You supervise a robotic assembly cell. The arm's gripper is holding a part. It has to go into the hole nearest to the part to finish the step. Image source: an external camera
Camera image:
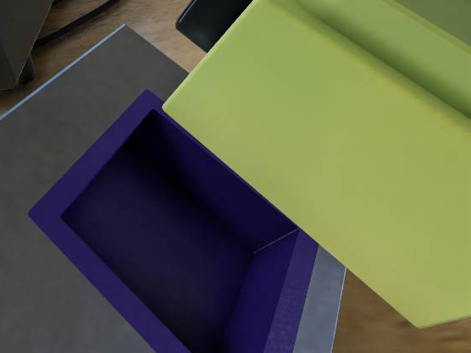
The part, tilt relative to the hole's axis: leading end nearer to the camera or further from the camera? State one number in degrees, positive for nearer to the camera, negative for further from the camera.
1
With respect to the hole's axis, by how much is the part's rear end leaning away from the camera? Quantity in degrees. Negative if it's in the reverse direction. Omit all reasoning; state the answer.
1
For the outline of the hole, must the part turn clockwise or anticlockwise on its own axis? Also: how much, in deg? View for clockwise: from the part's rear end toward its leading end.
Anticlockwise, 1 degree
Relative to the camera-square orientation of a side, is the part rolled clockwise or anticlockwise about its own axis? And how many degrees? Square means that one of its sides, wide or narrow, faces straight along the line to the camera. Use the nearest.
Anticlockwise, 15 degrees
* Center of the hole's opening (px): (188, 223)
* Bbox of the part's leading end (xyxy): [159, 20, 425, 332]
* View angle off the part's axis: 58 degrees
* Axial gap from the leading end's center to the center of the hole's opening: 31.1 mm
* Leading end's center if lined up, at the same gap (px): (307, 134)
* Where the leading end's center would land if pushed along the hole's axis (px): (186, 220)
